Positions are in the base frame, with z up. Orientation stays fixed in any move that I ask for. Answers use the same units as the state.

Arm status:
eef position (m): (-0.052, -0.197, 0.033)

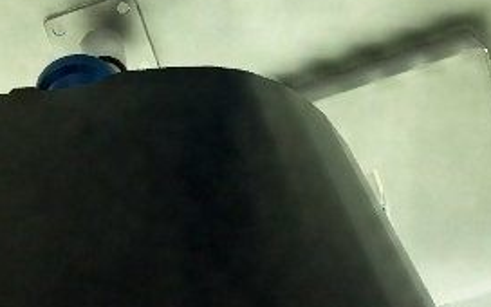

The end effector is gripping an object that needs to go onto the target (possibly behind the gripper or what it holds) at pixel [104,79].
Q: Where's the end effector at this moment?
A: (-0.052, -0.197, 0.033)

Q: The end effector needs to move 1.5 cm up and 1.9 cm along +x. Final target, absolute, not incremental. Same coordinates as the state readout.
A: (-0.033, -0.197, 0.048)
